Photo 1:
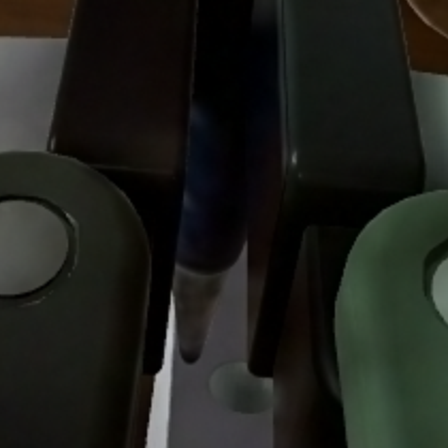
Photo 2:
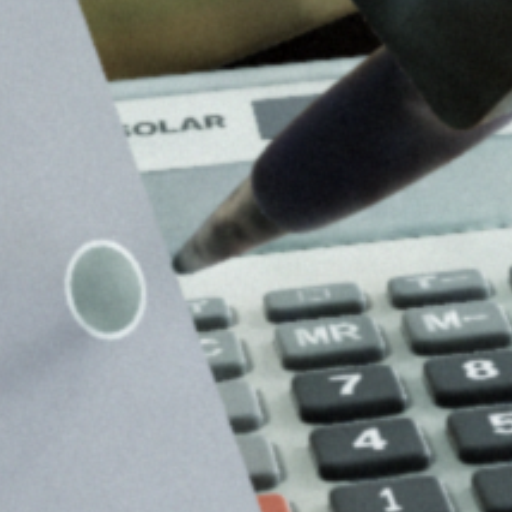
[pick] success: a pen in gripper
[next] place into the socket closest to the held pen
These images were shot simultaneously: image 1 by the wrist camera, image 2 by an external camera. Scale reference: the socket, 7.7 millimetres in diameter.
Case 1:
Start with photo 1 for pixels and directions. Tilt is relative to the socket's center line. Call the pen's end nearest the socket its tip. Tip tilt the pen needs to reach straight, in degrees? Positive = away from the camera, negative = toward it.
-12°
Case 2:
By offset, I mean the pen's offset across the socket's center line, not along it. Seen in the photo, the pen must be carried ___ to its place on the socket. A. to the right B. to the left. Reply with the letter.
A
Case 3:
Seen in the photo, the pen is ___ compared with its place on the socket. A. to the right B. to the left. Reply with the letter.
B
